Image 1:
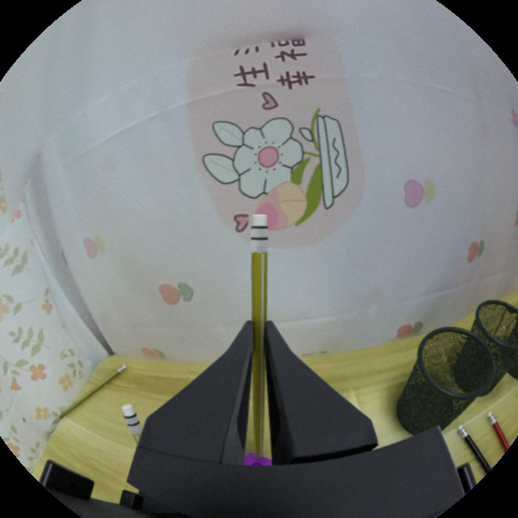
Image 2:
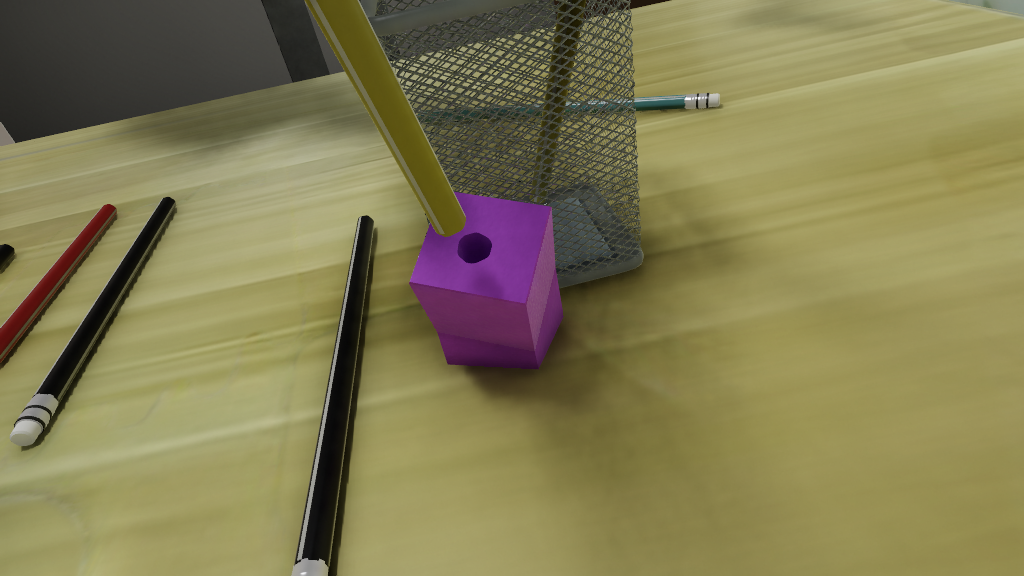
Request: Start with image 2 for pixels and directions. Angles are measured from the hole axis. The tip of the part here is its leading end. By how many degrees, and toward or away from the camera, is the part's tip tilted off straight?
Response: 15.7 degrees, toward the camera.

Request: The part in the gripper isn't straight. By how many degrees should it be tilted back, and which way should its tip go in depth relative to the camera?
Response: 15.7°, tip away from the camera

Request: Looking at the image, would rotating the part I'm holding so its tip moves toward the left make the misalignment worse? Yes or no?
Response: No

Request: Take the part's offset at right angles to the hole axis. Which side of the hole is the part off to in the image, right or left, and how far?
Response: Left, 3.5 mm

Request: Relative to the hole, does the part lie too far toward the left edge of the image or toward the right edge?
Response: It lies too far toward the left edge.
